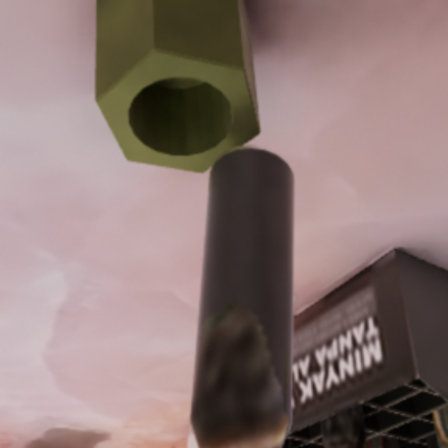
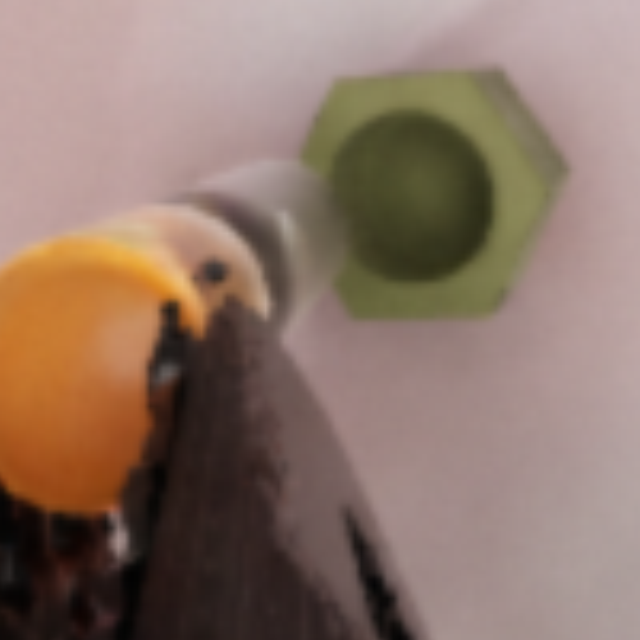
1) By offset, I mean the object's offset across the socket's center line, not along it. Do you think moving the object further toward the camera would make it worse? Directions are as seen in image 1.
No
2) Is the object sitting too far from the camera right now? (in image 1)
Yes
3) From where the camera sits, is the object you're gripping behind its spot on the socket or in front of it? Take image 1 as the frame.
Behind
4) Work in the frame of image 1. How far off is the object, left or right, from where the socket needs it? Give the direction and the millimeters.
13 mm right
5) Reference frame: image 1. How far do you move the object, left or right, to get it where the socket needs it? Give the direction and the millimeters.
13 mm left
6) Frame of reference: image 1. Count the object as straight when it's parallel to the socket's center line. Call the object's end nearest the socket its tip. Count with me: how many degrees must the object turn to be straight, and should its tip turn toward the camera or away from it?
2 degrees, toward the camera.
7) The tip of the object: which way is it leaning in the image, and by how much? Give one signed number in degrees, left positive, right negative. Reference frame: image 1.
-7°
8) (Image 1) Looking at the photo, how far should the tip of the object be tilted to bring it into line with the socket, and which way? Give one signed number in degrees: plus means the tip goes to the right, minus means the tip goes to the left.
-7°
